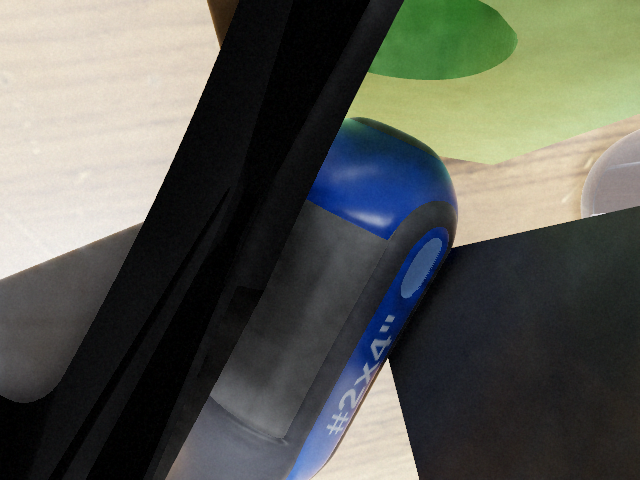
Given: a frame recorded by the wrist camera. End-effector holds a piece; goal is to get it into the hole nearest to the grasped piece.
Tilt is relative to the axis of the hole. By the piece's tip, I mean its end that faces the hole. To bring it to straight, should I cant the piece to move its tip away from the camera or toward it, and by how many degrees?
Tip away from the camera, 8°
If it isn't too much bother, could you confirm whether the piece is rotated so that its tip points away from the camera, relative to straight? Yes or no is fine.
No
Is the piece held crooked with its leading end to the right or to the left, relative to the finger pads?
right
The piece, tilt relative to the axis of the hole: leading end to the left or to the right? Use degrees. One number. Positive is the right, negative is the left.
19
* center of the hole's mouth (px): (406, 42)
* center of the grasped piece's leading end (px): (401, 132)
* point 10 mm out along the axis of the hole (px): (397, 99)
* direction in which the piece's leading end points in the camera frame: [0.45, -0.88, -0.18]
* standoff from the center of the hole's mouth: 1.56 cm
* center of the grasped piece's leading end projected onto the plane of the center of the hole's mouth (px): (415, 43)
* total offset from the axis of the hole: 0.15 cm
